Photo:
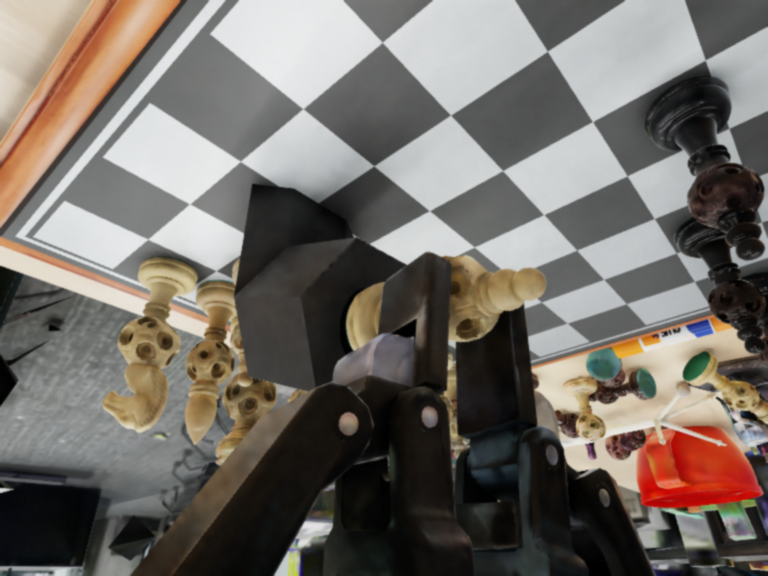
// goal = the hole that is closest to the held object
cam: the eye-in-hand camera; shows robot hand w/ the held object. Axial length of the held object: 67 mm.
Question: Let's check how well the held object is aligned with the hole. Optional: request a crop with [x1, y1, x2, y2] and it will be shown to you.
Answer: [210, 150, 580, 520]
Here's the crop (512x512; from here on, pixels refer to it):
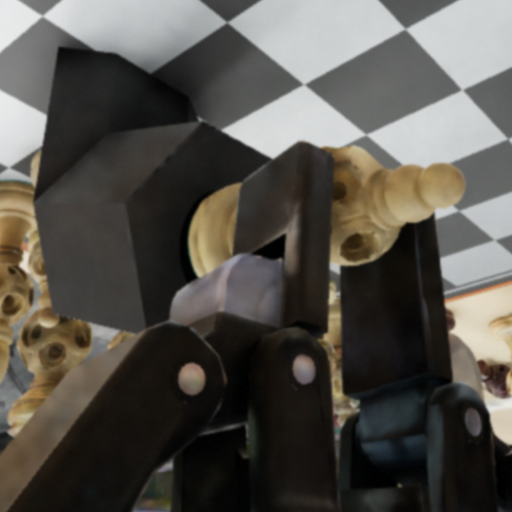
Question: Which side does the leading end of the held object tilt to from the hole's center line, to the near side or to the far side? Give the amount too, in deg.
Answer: far side, 11°
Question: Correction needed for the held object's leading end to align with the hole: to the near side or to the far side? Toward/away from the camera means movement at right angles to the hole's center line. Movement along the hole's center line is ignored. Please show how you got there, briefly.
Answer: Leading end at (235, 245), hole at (222, 243)
Gap along the axis ≈ 9.2 mm
Pushed straight in, it lands at (211, 243)
Its miss has a component of 11.4 px to the near side
Scale that way ≈ 2.98 px/mm
Offset = 11.4 / 2.98 = 3.8 mm
Final answer: far side
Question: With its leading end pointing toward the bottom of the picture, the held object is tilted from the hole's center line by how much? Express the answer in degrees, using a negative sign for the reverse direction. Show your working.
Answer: Leading end at (235, 245)
50 mm back along its center line: (380, 198)
If it were straight, that would be at (414, 258)
The difference has a component of 56.4 px toward the top of the picture
At about 5.38 px/mm, that's 56.4 / 5.38 = 10.5 mm
Its rear end leans asin(10.5 / 50) = 12° that way, so its leading end points toward the bottom of the picture
Final answer: 12
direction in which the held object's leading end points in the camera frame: [-0.54, 0.24, 0.81]
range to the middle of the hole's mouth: 17.7 cm
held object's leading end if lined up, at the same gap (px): (247, 244)
